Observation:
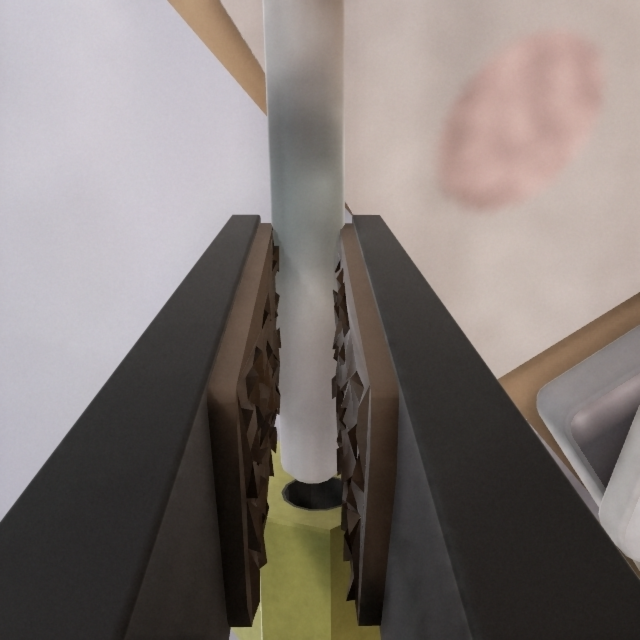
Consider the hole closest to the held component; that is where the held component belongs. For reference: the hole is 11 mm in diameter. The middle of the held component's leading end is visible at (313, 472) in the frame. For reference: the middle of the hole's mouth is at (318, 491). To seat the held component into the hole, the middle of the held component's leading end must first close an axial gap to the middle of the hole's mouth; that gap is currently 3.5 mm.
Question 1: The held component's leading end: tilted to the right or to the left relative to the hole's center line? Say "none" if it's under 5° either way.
none

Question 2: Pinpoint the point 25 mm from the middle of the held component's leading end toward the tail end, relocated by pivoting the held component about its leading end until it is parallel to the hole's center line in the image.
(310, 320)

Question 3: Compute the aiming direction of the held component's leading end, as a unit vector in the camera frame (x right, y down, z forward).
[0.01, 0.96, 0.29]

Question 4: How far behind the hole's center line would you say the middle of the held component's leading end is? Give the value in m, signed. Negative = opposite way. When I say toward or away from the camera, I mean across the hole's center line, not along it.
0.000

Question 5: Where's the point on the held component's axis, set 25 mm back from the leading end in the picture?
(310, 324)

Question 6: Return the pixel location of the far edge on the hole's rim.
(317, 476)

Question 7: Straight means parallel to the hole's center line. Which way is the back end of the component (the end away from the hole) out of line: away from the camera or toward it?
Toward it

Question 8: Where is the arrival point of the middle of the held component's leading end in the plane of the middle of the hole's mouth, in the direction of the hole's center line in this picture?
(313, 492)

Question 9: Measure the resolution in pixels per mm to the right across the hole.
6.1
